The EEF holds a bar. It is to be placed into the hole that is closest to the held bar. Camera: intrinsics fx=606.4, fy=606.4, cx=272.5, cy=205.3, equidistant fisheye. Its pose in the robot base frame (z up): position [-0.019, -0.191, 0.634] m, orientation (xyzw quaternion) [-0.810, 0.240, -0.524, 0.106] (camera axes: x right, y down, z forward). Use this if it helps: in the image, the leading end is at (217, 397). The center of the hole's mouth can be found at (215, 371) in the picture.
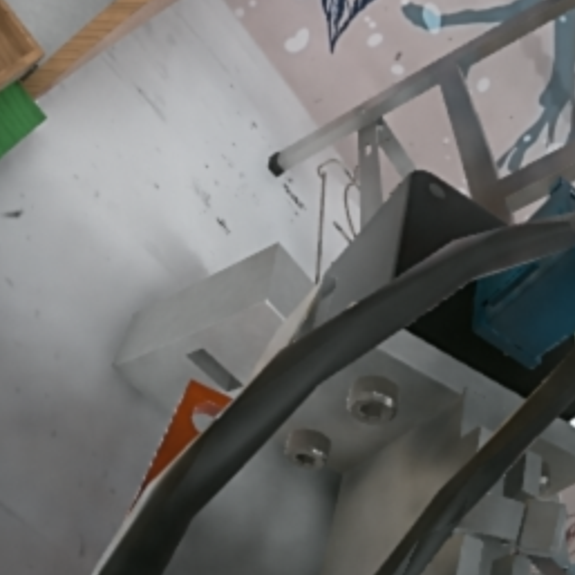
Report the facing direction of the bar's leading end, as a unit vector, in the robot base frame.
[0.96, 0.26, 0.05]

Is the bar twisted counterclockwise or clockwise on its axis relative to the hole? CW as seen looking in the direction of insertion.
counterclockwise

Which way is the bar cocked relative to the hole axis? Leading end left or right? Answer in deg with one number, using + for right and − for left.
7

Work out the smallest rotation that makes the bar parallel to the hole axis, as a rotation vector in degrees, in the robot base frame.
[-1, 3, 6]

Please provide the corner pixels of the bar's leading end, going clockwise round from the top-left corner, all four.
(191, 377), (250, 406), (243, 416), (185, 389)

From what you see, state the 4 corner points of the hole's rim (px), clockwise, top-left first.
(184, 355), (202, 347), (244, 386), (226, 392)

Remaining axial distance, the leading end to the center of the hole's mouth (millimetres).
11.6 mm

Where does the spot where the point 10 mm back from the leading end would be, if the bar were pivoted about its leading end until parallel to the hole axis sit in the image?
(212, 419)

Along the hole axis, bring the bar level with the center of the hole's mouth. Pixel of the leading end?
(223, 374)

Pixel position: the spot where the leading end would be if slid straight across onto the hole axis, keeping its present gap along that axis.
(209, 394)

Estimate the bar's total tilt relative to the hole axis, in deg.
7
